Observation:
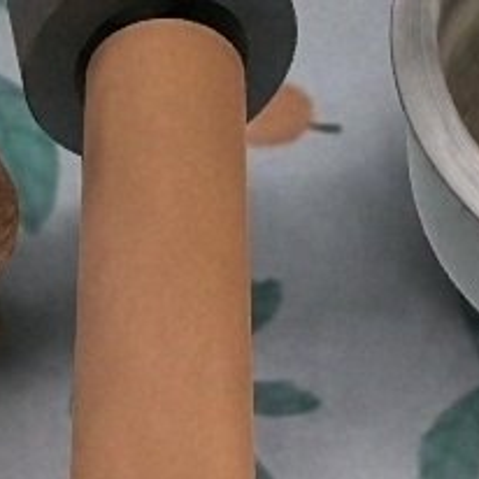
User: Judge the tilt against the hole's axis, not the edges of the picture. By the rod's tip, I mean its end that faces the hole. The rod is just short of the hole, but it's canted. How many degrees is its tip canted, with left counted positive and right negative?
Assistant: -11°
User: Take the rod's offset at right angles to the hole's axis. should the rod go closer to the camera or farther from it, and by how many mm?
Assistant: farther from the camera, 2.7 mm
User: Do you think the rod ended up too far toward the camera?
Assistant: Yes
